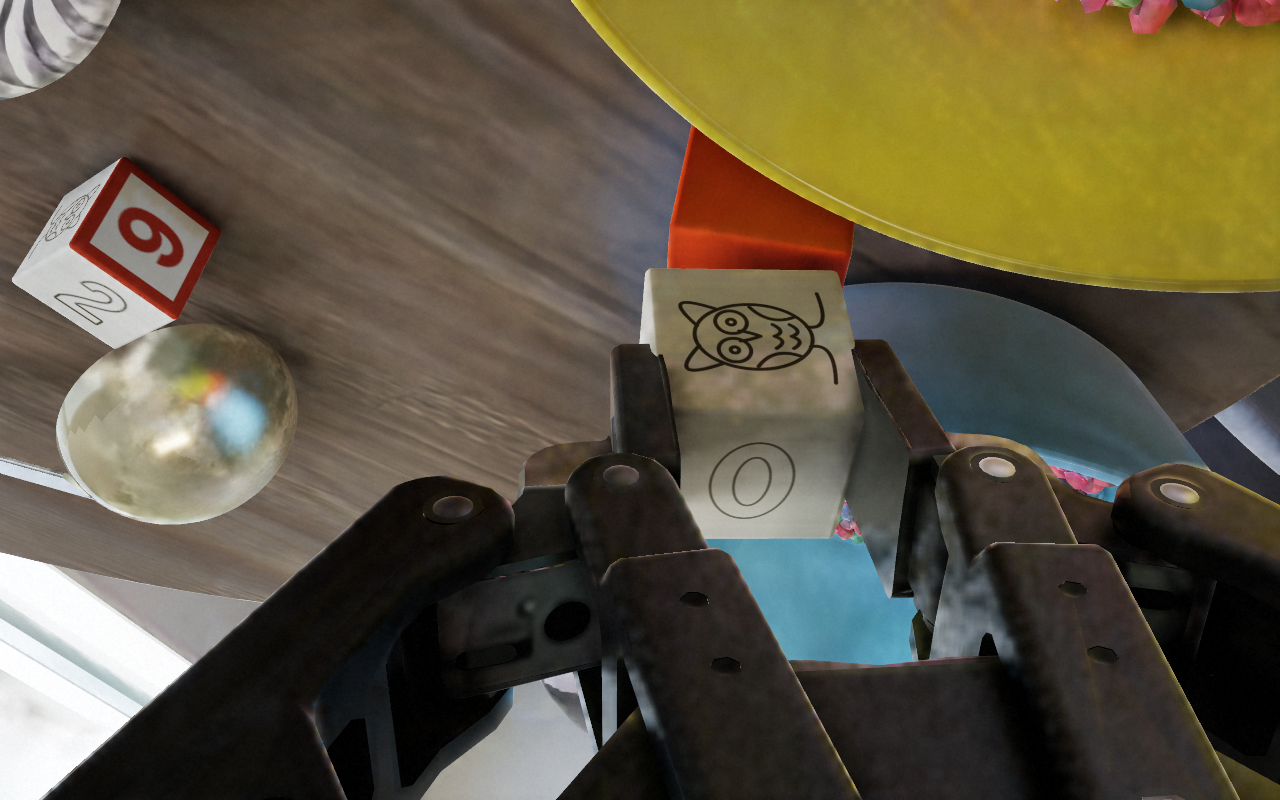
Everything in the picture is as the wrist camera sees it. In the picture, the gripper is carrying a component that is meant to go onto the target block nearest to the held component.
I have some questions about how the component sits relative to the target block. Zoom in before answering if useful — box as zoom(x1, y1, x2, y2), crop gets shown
zoom(500, 30, 950, 480)
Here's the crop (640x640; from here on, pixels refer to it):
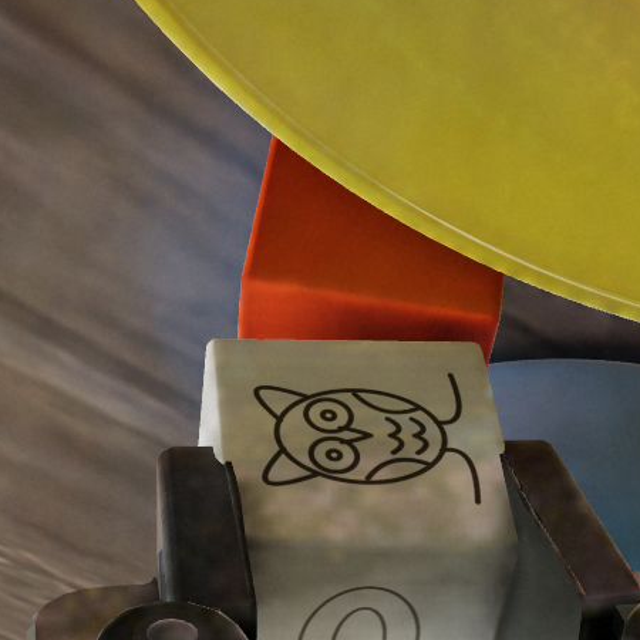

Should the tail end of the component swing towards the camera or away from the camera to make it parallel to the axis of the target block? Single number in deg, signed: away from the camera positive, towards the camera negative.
+8

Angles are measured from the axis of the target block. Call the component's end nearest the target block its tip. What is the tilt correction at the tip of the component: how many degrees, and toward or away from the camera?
8° toward the camera

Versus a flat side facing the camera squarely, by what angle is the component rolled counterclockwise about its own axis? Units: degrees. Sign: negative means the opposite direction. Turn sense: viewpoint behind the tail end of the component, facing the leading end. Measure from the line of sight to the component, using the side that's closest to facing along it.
-12

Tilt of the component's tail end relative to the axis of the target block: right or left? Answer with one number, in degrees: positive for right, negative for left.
+12

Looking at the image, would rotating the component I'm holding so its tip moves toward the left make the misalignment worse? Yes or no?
Yes

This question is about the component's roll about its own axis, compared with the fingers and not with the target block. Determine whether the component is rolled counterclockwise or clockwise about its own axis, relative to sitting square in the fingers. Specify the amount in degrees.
clockwise, 1°

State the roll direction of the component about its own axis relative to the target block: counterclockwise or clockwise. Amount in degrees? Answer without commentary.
clockwise, 1°

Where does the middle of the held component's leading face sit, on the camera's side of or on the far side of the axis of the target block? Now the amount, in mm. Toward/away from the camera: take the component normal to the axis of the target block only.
0.0 mm

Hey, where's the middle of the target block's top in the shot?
(356, 383)

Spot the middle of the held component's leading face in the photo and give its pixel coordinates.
(328, 434)

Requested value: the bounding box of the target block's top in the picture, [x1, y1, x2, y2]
[228, 280, 502, 475]

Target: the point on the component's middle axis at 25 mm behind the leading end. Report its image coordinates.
(352, 606)

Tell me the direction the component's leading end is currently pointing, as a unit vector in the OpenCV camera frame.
[-0.05, -0.75, 0.66]

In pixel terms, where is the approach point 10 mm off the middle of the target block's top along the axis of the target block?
(345, 451)

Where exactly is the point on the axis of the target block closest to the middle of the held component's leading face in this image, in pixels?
(347, 437)

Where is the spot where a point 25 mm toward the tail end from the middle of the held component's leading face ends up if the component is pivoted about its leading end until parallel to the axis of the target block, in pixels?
(298, 620)

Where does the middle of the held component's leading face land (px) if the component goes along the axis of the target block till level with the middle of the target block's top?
(337, 380)
